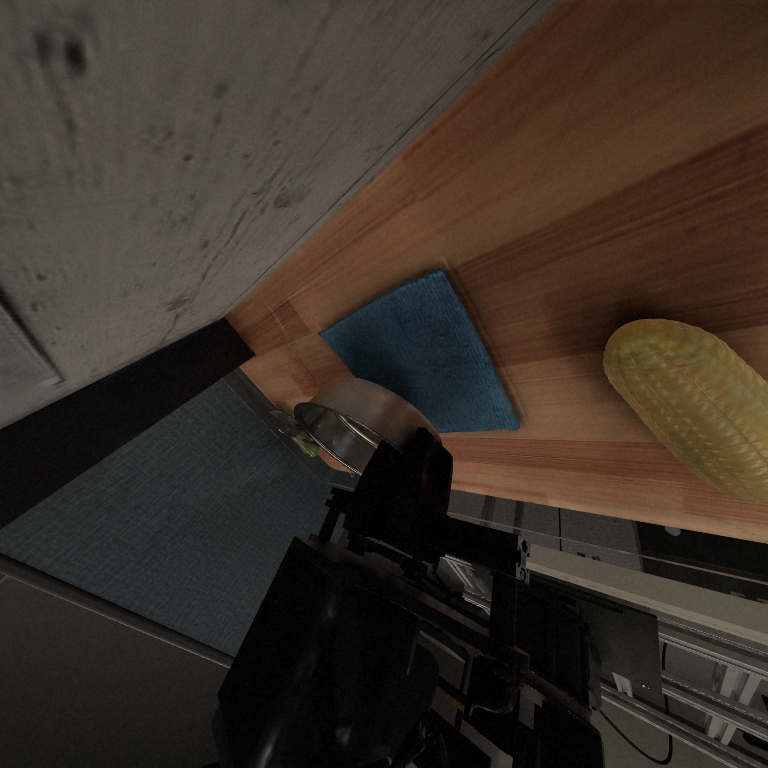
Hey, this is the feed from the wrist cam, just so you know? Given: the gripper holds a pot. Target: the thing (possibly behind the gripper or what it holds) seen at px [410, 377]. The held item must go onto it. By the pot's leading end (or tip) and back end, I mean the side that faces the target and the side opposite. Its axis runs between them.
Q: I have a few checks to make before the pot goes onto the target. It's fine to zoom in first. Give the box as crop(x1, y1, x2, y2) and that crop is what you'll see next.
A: crop(270, 190, 600, 520)
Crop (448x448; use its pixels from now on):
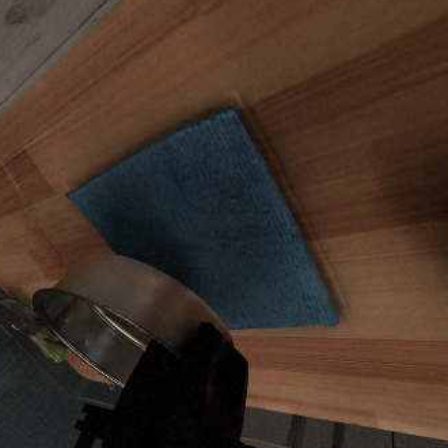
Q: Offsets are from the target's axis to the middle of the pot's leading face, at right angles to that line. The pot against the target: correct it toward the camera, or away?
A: toward the camera
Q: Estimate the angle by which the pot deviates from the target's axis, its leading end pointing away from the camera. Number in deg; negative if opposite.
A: -8
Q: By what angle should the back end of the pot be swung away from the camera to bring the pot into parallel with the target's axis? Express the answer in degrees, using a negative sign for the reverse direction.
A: -8
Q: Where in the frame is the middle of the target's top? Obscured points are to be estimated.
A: [190, 254]
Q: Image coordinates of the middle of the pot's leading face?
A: [152, 314]
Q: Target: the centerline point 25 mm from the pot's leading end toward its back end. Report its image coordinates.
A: [126, 355]
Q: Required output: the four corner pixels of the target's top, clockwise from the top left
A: [65, 194], [228, 92], [342, 326], [171, 335]
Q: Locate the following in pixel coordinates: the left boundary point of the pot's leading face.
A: [82, 268]
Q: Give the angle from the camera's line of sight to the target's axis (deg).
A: 45°
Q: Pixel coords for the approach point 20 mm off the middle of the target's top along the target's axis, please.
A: [174, 279]
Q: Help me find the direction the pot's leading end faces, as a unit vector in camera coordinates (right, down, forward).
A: [0.49, -0.70, 0.52]
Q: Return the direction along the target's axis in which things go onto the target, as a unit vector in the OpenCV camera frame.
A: [0.46, -0.62, 0.64]
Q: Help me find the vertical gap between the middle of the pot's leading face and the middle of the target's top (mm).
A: 28 mm
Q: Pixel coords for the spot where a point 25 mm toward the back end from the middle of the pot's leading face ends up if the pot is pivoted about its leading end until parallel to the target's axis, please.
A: [127, 353]
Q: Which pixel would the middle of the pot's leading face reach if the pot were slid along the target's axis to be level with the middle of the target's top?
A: [175, 278]
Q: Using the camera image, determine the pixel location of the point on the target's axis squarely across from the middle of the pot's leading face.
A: [166, 291]
